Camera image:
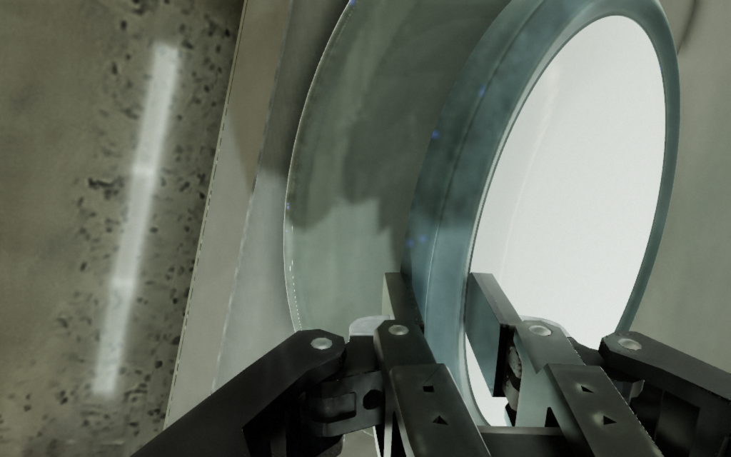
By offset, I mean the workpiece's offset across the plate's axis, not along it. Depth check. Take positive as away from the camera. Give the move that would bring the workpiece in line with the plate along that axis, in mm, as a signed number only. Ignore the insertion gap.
-2.2
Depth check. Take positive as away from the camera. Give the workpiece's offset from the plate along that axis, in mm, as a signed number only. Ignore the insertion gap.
+2.2
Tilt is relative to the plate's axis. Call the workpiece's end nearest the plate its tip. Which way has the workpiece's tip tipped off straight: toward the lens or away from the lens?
Toward the lens, by 5°.
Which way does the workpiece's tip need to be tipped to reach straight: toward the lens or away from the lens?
Away from the lens, by 5°.
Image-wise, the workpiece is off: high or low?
Low
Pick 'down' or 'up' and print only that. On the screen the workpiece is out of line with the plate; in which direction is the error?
down
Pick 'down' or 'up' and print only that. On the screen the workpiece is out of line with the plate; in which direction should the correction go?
up
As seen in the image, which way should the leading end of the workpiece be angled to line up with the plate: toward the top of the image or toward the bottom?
top
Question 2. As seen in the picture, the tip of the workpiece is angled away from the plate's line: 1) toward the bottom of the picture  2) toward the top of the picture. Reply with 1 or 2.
1
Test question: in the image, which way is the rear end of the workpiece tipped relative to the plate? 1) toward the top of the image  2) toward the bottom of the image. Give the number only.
1
